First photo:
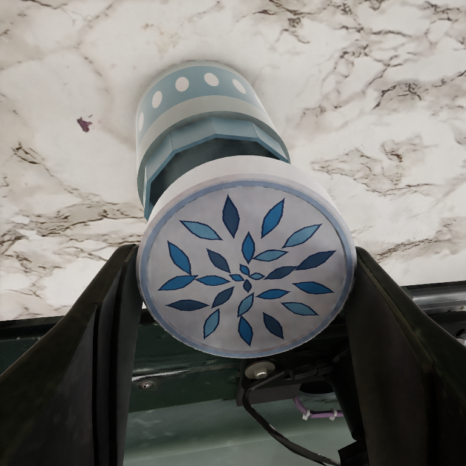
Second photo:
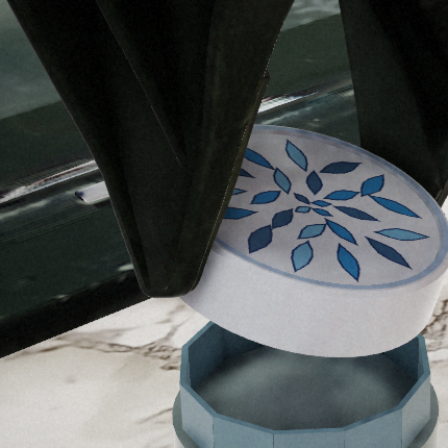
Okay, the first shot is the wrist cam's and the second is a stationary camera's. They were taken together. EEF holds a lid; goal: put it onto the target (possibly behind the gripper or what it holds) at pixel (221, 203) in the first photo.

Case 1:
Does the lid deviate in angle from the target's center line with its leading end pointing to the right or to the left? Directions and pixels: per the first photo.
right

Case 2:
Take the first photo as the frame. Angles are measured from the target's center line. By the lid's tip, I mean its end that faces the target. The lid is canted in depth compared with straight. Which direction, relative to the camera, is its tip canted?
Away from the camera

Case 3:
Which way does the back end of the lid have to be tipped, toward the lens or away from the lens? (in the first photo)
Away from the lens
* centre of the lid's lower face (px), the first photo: (244, 251)
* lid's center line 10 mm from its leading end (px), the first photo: (245, 268)
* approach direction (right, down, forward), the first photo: [-0.19, -0.65, 0.73]
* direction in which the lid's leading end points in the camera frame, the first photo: [-0.02, -0.47, 0.88]
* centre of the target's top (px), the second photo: (305, 359)
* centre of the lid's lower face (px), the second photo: (293, 263)
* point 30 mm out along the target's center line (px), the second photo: (302, 243)
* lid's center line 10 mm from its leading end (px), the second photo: (305, 225)
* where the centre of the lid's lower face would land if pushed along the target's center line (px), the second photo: (296, 365)
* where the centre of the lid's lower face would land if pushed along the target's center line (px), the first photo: (229, 202)

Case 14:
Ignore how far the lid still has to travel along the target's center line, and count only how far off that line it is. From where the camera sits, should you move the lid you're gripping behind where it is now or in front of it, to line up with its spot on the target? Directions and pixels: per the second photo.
Behind

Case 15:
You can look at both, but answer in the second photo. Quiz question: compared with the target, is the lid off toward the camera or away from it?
Toward it
